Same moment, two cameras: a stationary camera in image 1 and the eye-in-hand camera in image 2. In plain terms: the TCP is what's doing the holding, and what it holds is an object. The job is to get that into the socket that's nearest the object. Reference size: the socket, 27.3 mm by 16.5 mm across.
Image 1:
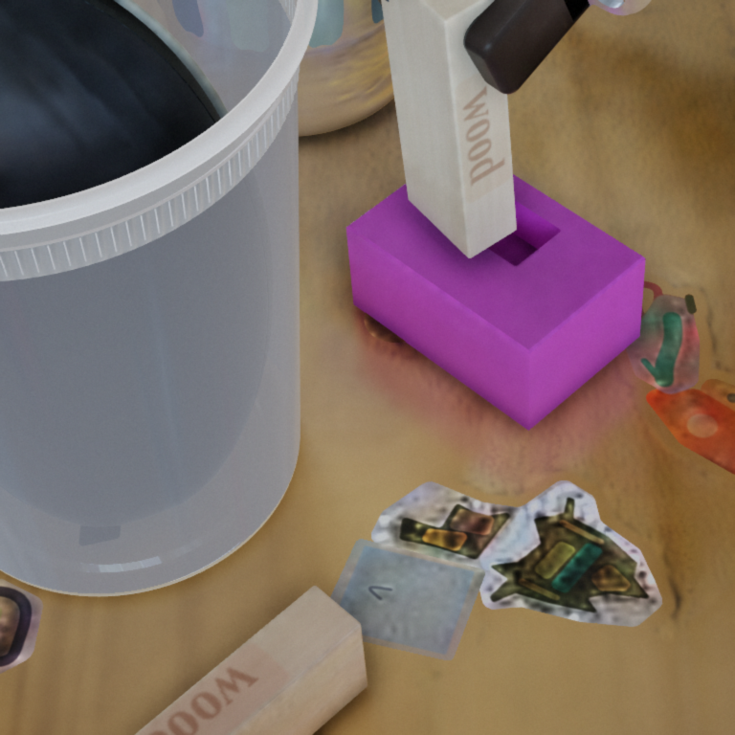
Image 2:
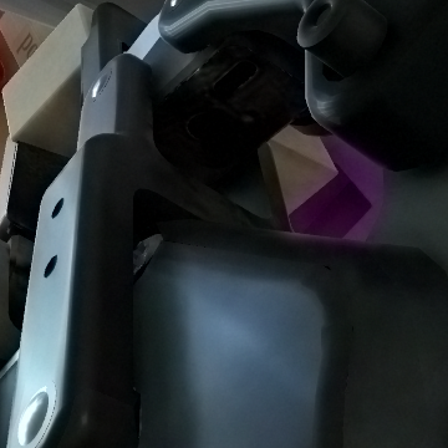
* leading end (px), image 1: (462, 215)
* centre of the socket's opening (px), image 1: (497, 221)
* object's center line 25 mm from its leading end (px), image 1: (454, 143)
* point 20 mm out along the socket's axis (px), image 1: (497, 162)
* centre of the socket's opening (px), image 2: (316, 222)
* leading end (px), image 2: (290, 183)
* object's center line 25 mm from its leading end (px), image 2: (224, 153)
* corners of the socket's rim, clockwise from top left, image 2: (334, 161), (372, 205), (297, 284), (264, 238)
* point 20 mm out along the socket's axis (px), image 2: (270, 206)
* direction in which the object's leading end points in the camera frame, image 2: [0.71, 0.33, 0.63]
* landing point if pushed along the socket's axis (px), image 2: (305, 189)
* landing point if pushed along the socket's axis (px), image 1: (462, 235)

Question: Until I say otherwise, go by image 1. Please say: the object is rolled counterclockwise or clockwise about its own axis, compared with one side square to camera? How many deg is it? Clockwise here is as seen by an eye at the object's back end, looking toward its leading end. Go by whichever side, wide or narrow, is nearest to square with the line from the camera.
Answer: 32.2 degrees counterclockwise

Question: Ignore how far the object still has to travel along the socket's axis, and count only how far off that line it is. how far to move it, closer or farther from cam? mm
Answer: farther, 4.3 mm

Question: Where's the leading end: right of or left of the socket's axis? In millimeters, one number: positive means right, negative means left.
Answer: -8.6

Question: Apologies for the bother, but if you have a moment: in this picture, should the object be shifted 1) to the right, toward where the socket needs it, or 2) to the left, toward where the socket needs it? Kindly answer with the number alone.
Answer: 1

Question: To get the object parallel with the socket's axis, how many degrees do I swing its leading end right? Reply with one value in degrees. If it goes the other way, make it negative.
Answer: -2.7

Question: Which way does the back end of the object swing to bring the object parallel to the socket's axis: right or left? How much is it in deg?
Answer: 2.7 degrees right

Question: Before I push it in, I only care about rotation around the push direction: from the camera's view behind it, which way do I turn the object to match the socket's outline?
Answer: Counterclockwise

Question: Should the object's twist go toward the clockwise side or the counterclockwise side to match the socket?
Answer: counterclockwise

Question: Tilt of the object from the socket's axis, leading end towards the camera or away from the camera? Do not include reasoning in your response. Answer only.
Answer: away

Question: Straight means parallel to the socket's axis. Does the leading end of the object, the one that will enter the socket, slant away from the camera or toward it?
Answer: away

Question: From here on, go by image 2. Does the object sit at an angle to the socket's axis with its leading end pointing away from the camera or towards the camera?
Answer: towards

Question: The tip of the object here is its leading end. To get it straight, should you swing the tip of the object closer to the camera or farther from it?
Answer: farther

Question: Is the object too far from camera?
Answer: Yes

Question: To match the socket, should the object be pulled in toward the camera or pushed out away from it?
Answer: Pulled in
